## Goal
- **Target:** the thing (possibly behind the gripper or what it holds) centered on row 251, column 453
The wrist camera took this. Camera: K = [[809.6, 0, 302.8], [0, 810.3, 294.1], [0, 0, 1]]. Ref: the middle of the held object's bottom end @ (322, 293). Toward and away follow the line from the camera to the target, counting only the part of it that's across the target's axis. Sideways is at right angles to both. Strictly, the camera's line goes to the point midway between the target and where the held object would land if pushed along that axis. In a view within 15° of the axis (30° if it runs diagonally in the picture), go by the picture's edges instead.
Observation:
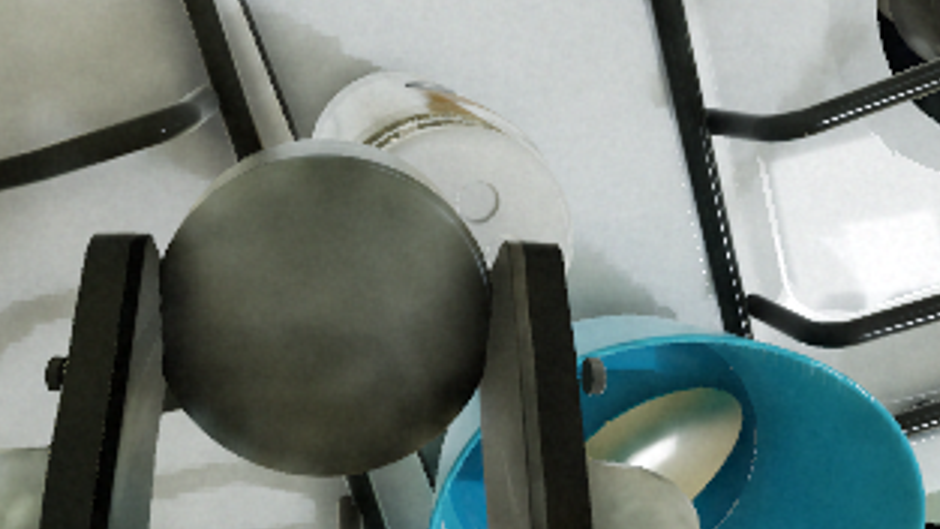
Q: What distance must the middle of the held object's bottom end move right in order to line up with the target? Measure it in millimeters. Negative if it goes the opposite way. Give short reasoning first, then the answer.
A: Leading end at (322, 293), target at (453, 251)
Gap along the axis ≈ 12.7 mm
Pushed straight on, it lands at (319, 267)
Its miss has a component of 131.6 px left
Scale that way ≈ 6.32 px/mm
Offset = 131.6 / 6.32 = 20.8 mm
Final answer: 20.8
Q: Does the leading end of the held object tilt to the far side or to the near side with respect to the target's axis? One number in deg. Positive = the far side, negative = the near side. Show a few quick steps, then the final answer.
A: Leading end at (322, 293)
10 mm back along its center line: (322, 318)
If it were straight, that would be at (324, 318)
The difference has a component of 0.5 px to the near side
At about 7.04 px/mm, that's 0.5 / 7.04 = 0.1 mm
Its back end leans asin(0.1 / 10) = 1° that way, so its leading end points to the far side
Final answer: 1
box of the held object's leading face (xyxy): [167, 138, 476, 430]
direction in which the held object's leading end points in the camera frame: [0.01, -0.33, 0.94]
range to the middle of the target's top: 13.1 cm
